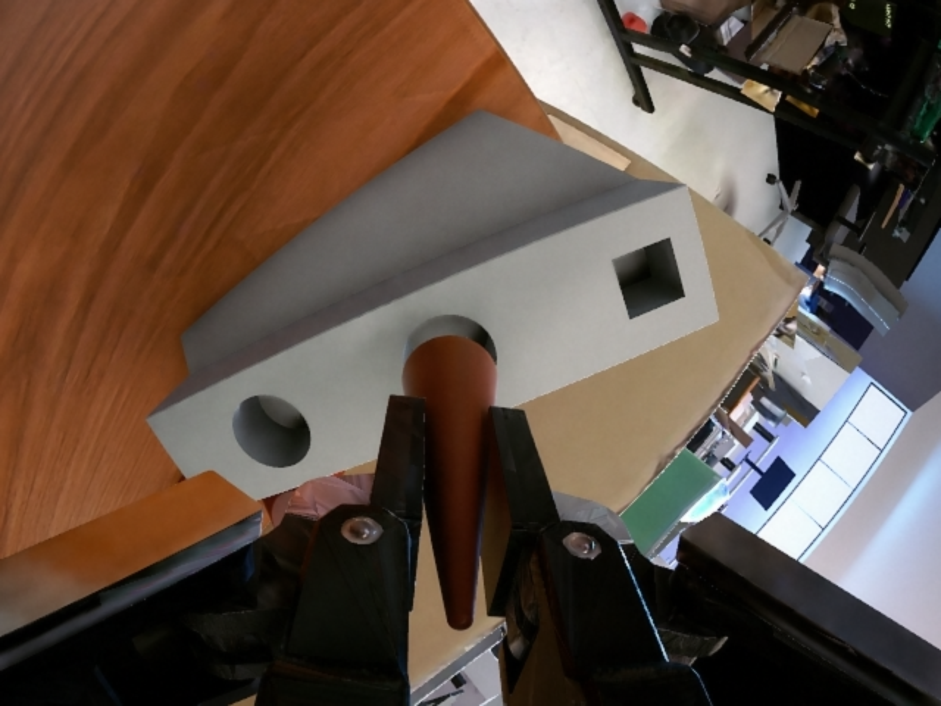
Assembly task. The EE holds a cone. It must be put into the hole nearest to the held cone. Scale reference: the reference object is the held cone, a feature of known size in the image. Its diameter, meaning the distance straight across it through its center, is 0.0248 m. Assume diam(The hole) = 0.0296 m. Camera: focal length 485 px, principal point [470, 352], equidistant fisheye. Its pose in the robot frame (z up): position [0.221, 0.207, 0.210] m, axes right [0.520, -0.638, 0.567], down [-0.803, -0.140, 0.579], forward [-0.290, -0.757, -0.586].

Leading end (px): [449, 380]
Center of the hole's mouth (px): [449, 360]
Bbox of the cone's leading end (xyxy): [401, 335, 497, 422]
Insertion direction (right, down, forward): [-0.05, -0.37, 0.93]
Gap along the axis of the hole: 26.7 mm
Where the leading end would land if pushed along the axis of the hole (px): [448, 344]
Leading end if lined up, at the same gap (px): [451, 399]

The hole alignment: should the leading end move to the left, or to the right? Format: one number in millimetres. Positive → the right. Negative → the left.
0.2

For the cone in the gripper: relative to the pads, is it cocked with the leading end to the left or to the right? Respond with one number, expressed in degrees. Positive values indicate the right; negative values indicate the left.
0

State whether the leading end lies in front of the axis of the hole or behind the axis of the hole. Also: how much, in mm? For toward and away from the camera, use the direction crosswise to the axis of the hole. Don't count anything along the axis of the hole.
In front, 5.3 mm

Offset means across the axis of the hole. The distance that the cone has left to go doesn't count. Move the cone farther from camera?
Yes

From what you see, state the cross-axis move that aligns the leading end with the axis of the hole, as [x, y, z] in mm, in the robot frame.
[-4.4, -2.4, 1.8]

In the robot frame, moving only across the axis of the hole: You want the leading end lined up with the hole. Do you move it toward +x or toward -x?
-x

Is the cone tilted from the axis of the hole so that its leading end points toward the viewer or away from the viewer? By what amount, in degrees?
Away, 1°

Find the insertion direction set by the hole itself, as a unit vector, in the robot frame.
[0.00, -0.62, -0.79]
